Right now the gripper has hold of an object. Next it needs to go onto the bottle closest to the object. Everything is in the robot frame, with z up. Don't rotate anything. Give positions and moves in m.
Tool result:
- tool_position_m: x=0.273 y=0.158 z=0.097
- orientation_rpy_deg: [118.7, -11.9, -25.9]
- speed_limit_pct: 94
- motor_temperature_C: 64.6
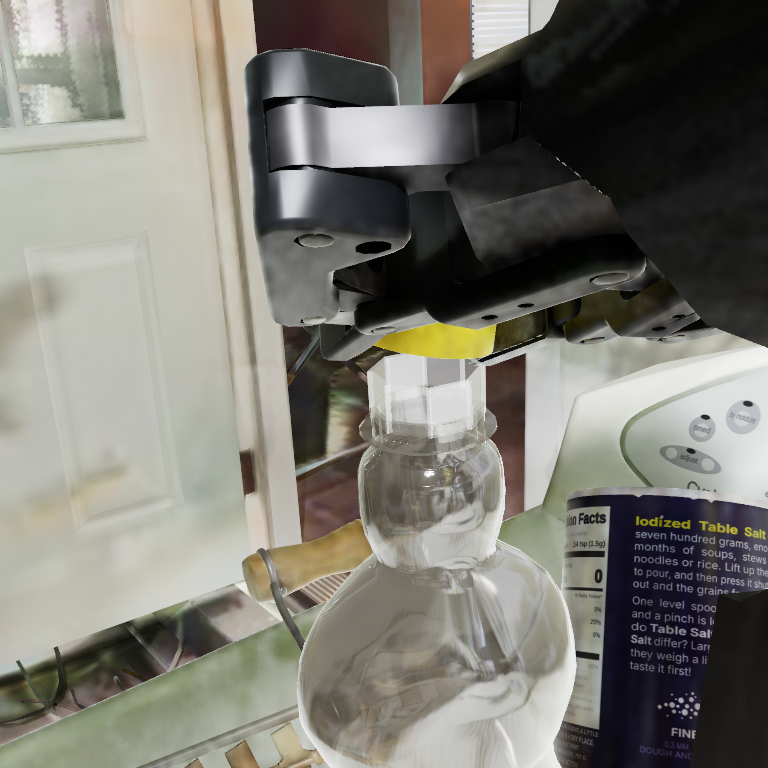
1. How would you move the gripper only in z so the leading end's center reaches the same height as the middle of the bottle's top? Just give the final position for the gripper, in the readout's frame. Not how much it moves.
x=0.273 y=0.158 z=0.092
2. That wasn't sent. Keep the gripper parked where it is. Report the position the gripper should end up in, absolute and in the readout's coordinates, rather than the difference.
x=0.273 y=0.158 z=0.097
